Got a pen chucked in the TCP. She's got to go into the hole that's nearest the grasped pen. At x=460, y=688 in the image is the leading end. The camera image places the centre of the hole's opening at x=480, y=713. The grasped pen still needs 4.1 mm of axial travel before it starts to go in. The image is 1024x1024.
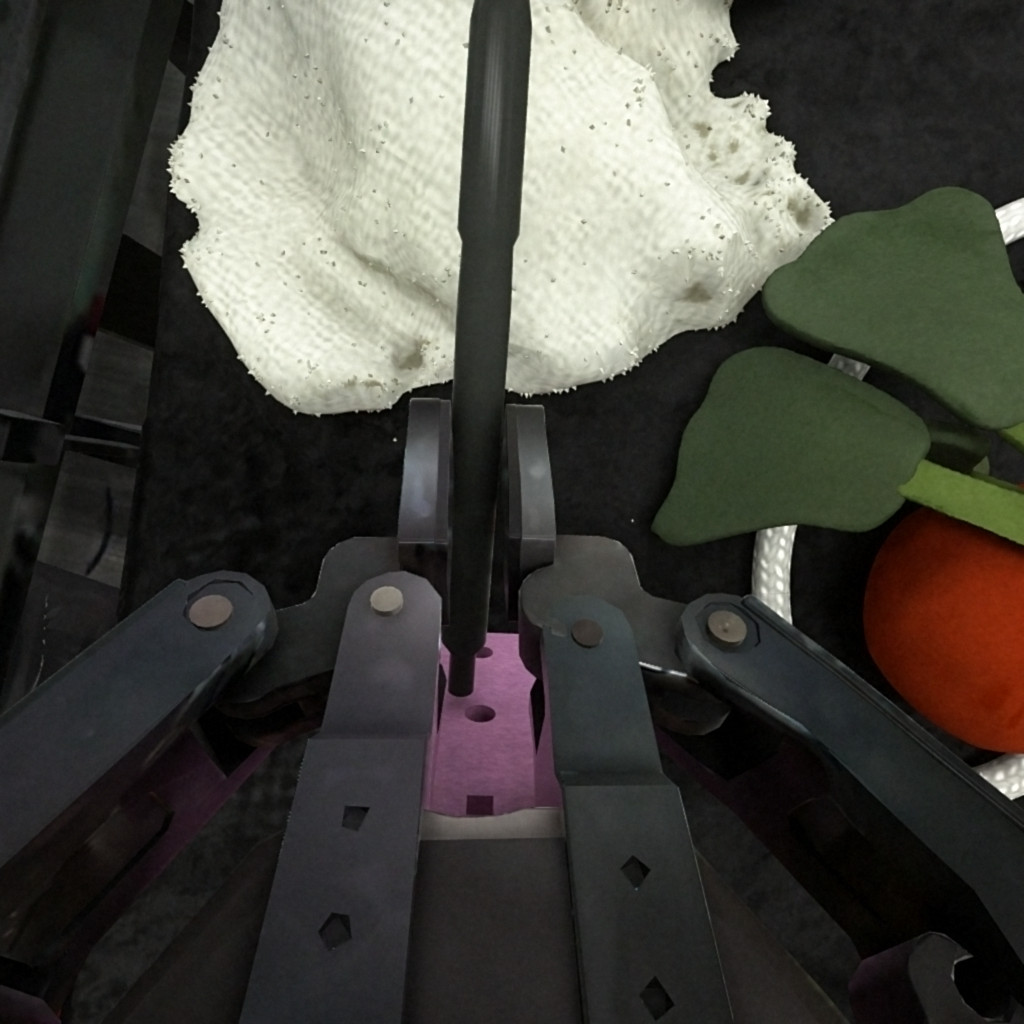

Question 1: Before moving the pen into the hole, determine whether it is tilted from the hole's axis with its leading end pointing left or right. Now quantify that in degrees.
left, 1 deg

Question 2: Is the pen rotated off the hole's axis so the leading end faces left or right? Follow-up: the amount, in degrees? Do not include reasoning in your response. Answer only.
left, 1 deg

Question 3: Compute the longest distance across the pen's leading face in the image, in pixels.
26 px

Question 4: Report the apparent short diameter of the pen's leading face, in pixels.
16 px

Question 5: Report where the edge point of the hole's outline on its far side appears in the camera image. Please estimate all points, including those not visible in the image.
x=480, y=704

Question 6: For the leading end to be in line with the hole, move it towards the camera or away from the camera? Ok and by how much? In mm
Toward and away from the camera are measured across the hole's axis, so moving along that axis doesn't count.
towards, 3.1 mm

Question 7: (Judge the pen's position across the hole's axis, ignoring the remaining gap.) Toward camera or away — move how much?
3.1 mm toward the camera.

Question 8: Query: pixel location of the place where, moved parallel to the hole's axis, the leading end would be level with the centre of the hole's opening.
x=459, y=704

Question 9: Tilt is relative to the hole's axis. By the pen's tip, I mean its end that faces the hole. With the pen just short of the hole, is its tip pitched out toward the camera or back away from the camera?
Back away from the camera

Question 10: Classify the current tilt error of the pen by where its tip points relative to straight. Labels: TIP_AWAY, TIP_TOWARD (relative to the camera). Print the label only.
TIP_AWAY

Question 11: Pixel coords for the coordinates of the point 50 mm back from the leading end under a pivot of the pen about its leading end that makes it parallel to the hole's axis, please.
x=472, y=474

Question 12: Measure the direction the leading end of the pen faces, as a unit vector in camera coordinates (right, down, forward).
[-0.08, 0.93, 0.35]

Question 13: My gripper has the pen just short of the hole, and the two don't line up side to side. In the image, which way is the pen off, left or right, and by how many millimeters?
Left, 4.8 mm

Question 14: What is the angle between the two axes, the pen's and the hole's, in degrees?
5 deg
